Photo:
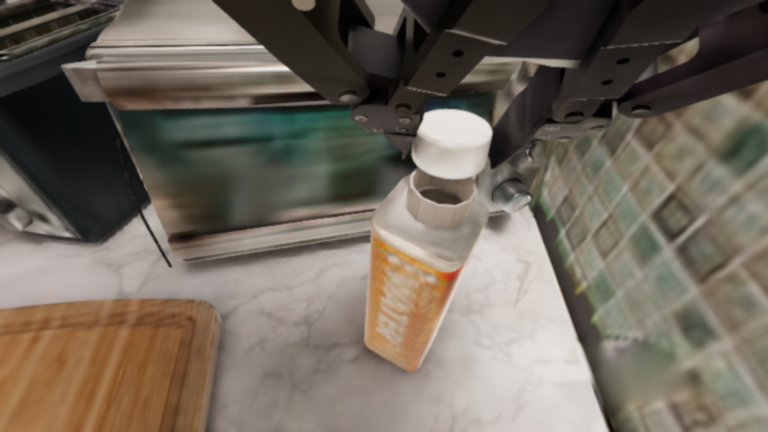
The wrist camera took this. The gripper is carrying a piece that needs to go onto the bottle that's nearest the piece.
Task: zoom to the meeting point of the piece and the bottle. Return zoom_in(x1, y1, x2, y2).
zoom_in(390, 110, 520, 240)
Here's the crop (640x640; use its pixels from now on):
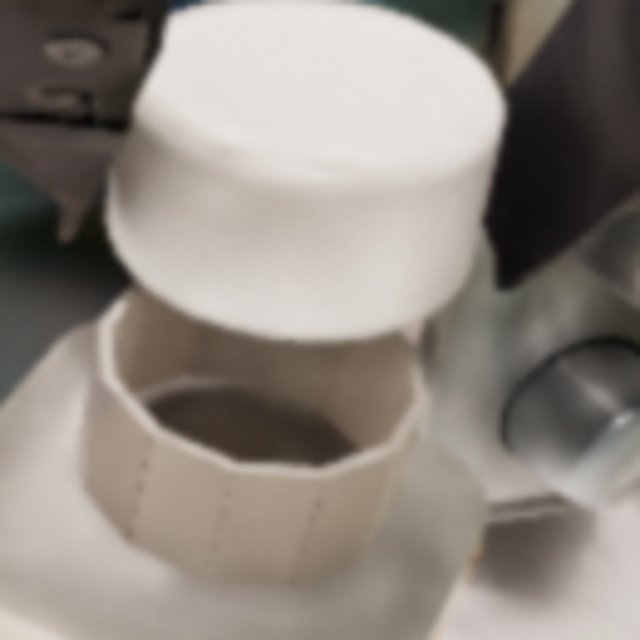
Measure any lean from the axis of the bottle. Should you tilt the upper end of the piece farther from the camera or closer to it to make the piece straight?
closer
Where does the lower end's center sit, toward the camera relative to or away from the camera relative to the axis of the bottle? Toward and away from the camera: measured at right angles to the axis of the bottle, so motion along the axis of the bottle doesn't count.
Away
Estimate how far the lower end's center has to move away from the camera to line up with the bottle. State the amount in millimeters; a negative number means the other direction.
-17.7
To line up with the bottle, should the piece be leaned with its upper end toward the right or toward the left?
Its upper end should be leaned toward the right.
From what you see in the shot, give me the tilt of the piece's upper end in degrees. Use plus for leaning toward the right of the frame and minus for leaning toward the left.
-4°
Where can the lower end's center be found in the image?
(286, 238)
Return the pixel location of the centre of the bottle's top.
(262, 362)
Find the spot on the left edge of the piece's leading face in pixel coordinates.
(107, 207)
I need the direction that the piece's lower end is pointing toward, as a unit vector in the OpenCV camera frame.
[-0.03, 0.74, 0.68]
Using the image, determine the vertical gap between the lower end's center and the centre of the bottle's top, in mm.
4.4
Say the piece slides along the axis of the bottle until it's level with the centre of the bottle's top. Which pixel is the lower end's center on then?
(278, 268)
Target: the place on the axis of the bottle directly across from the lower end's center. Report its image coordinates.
(270, 331)
